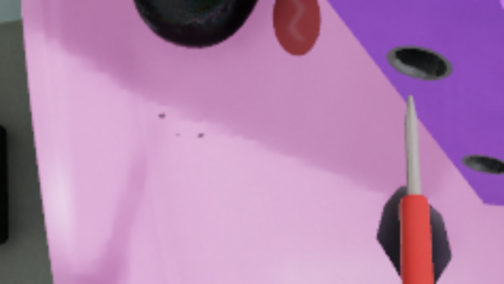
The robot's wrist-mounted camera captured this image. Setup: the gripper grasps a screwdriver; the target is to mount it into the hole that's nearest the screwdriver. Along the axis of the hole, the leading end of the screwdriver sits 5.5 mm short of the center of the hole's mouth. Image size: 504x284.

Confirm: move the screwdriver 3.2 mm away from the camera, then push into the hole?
No. That move goes the wrong way. Swing the screwdriver's rear end 12.6 deg left and 16.2 deg away from the camera, pivoting on its leading end. Move the screwdriver 3.2 mm towards the camera. Then guide it straight in.
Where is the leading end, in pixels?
(410, 97)
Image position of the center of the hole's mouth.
(419, 63)
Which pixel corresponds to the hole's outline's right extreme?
(447, 70)
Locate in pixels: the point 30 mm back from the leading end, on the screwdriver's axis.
(415, 244)
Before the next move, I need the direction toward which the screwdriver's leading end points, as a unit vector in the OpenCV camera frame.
[0.02, -0.82, 0.57]
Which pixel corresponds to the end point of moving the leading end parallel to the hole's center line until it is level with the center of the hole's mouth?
(416, 71)
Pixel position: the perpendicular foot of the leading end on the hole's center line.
(412, 90)
